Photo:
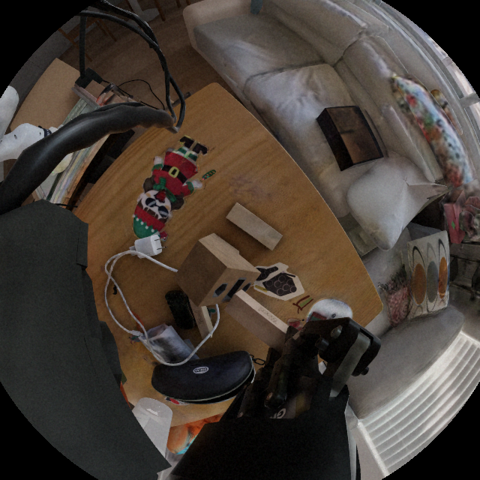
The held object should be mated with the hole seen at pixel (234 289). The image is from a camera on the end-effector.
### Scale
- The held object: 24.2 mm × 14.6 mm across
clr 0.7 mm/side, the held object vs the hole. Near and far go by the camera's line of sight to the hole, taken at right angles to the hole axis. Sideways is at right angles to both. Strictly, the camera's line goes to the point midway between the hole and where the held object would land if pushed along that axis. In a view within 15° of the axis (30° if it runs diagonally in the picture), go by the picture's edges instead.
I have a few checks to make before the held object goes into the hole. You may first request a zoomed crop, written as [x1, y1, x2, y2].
[190, 260, 300, 370]
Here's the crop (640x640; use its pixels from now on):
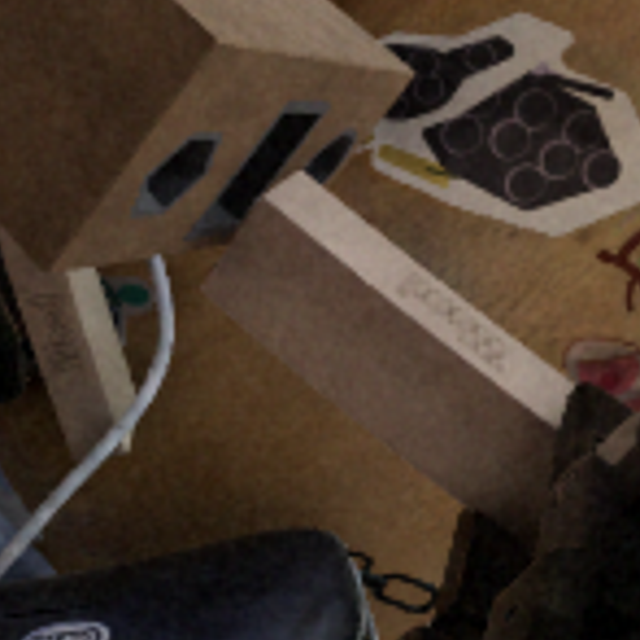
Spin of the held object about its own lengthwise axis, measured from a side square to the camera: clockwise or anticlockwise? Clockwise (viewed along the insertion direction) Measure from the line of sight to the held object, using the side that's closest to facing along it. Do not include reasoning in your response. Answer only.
anticlockwise
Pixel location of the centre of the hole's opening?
[259, 171]
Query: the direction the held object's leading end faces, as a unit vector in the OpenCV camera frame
[-0.76, -0.56, 0.33]
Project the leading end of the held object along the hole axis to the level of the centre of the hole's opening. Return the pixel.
[232, 213]
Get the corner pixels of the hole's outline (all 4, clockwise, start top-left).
[284, 112], [321, 114], [237, 223], [195, 229]
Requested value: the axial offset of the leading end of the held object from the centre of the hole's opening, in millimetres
4.2 mm
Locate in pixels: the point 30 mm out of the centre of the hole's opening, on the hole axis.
[387, 287]
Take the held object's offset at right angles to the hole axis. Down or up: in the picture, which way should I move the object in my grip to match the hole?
up
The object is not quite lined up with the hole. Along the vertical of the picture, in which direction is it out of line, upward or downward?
Downward
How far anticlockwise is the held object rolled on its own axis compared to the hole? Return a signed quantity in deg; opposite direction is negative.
15
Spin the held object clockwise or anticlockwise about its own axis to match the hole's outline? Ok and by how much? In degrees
clockwise, 15°
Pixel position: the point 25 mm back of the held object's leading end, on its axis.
[359, 320]
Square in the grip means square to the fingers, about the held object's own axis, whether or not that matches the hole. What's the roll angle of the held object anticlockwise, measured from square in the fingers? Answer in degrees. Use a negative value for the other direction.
12
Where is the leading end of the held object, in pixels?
[249, 229]
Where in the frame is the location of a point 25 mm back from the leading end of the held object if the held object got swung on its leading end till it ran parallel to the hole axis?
[352, 326]
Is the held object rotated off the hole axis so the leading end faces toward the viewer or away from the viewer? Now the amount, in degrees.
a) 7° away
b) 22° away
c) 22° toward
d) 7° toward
d
